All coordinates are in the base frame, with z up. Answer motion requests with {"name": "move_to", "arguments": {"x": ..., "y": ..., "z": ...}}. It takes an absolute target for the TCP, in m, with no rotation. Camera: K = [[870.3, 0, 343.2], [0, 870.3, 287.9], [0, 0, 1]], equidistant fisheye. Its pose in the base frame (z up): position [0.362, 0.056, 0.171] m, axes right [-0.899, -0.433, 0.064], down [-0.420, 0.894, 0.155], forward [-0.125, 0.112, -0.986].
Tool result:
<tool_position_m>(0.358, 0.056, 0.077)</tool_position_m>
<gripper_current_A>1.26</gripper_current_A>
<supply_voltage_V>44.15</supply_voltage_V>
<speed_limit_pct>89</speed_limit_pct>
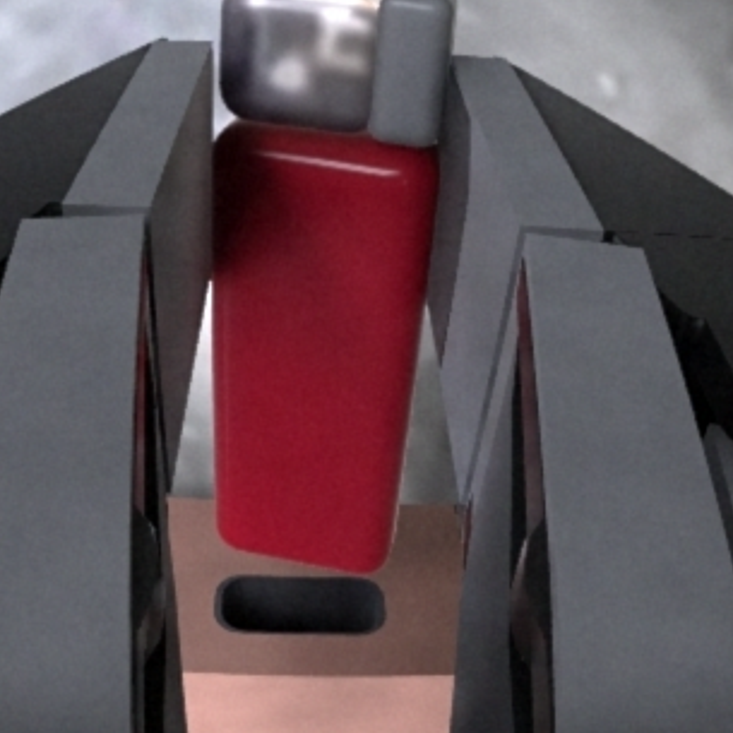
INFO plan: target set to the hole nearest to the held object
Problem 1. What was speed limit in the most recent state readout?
89%
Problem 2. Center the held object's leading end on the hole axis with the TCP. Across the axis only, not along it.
{"name": "move_to", "arguments": {"x": 0.359, "y": 0.054, "z": 0.071}}
